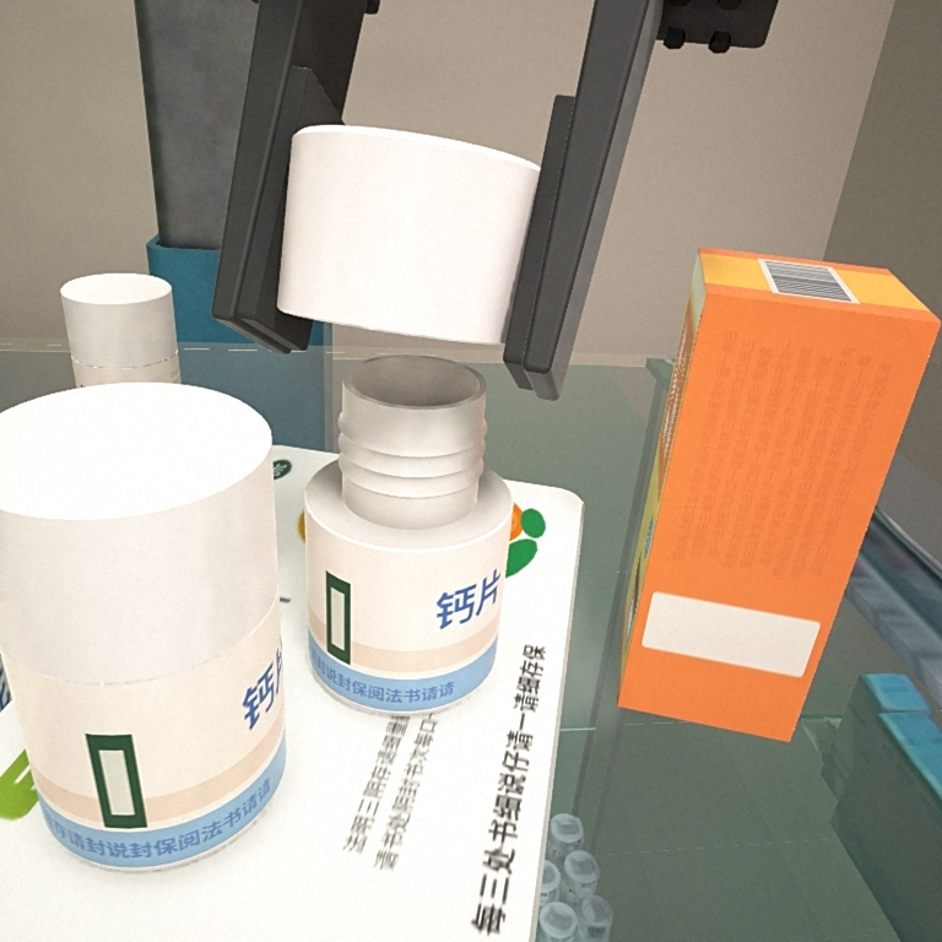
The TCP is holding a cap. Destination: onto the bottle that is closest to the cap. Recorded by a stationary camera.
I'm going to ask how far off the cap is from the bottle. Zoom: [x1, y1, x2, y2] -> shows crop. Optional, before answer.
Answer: [230, 100, 670, 540]
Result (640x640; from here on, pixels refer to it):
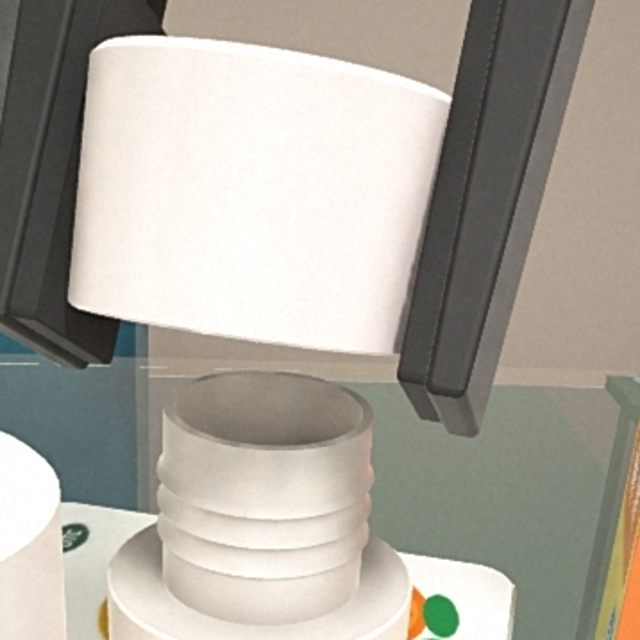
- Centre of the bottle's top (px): [269, 407]
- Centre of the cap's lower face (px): [250, 328]
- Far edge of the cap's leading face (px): [248, 318]
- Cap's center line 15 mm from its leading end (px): [267, 191]
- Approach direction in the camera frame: [-0.07, 0.88, 0.47]
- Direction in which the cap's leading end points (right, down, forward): [-0.15, 0.96, 0.22]
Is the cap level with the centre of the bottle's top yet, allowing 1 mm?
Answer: No
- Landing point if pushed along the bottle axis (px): [246, 430]
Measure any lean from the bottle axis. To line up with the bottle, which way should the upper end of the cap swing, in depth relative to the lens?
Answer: Toward the lens
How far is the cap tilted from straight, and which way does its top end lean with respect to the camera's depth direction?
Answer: 15 degrees, top end away from the camera
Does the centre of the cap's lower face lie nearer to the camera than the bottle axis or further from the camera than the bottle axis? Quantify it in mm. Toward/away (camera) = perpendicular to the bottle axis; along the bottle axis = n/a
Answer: 7.7 mm nearer
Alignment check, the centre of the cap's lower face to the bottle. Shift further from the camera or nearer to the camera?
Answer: Further
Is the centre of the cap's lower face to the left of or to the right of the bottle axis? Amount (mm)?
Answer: 2.6 mm left
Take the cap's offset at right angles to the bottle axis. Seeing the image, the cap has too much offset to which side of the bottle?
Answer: The left
